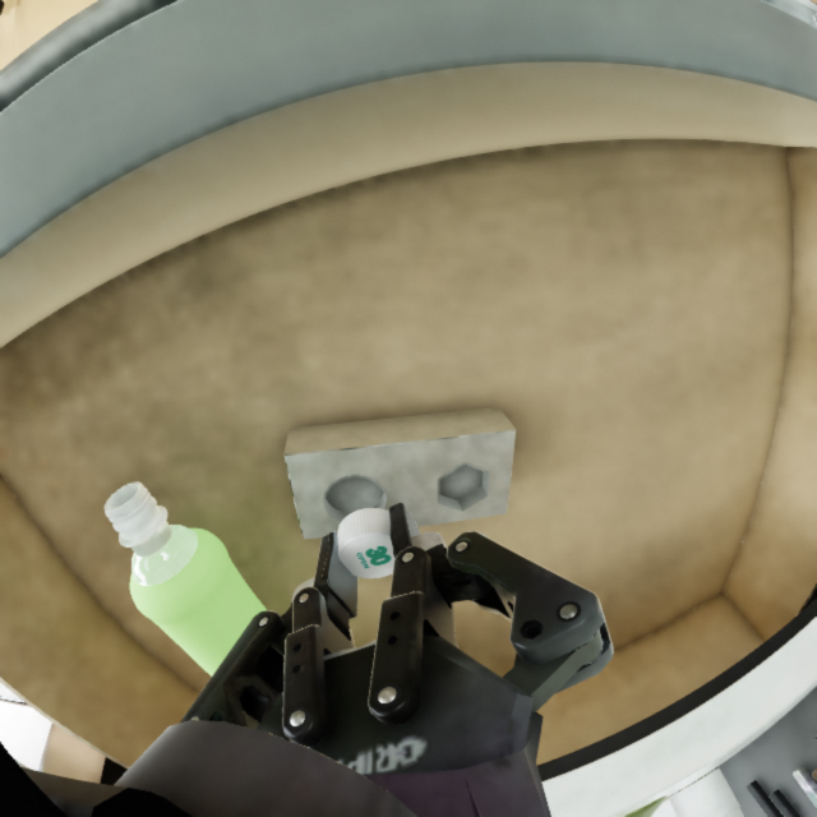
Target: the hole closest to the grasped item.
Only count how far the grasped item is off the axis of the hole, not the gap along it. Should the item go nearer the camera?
Yes

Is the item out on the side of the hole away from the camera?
Yes

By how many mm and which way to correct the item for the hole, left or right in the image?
6.0 mm left

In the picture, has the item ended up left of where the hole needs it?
No
